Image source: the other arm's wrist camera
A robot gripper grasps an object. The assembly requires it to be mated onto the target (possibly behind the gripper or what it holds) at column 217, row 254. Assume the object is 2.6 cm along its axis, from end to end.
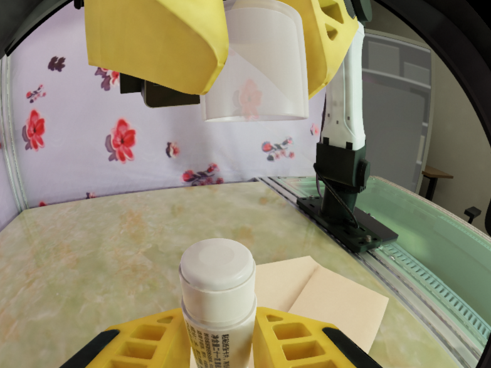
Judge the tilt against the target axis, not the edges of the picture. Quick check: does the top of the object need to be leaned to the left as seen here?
No.
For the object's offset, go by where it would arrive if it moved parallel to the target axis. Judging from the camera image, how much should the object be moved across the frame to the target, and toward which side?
9.1 mm toward the left
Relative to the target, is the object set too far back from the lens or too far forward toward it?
Too far back from the lens, 4.4 mm.
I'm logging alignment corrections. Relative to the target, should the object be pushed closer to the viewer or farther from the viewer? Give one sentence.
It should be pushed closer to the viewer.
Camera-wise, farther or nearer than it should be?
Farther
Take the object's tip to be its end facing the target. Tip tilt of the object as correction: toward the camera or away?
As correction, the tip should be tilted 4.7° away from the camera.
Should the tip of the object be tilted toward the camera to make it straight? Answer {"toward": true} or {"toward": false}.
{"toward": false}
